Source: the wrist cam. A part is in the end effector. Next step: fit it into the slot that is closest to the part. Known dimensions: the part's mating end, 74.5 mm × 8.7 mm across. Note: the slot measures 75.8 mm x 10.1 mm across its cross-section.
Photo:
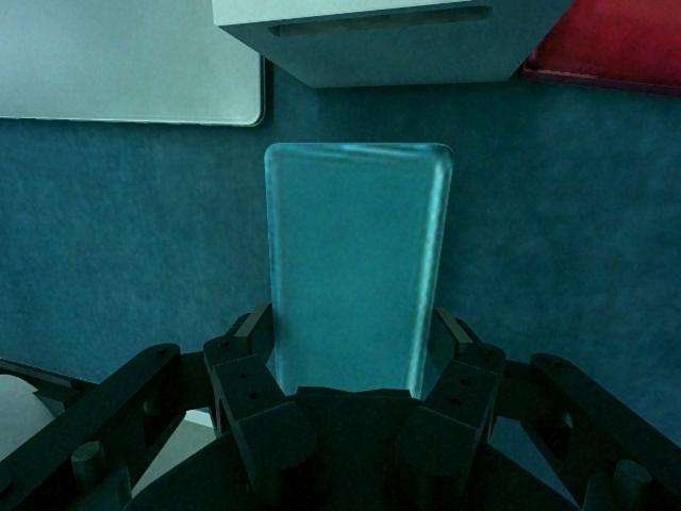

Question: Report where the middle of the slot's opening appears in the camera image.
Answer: [370, 23]

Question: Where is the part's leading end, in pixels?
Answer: [356, 141]

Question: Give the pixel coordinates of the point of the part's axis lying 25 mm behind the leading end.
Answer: [356, 206]

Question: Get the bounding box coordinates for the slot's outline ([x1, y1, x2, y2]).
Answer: [268, 6, 490, 36]

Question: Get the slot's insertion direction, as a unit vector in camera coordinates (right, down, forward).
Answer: [0.03, -0.96, -0.28]

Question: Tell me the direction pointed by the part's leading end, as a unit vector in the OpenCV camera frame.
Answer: [-0.01, -0.94, -0.35]

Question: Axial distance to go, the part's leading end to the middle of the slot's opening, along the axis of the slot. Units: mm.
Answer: 38.0 mm

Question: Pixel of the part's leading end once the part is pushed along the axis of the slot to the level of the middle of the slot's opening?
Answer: [361, 25]

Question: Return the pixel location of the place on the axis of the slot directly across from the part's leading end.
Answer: [365, 141]

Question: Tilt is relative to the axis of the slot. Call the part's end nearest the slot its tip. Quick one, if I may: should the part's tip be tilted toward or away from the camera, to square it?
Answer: Away

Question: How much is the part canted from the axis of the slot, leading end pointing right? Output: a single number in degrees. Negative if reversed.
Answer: -2

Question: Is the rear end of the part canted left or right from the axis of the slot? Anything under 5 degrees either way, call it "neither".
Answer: neither

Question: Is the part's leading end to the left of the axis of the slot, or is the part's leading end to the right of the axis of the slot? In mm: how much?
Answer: 3.3 mm left

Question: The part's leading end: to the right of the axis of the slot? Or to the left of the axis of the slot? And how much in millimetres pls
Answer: 3.3 mm left

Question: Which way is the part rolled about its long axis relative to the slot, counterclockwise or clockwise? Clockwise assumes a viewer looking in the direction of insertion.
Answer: clockwise

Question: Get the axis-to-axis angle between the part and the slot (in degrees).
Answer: 5
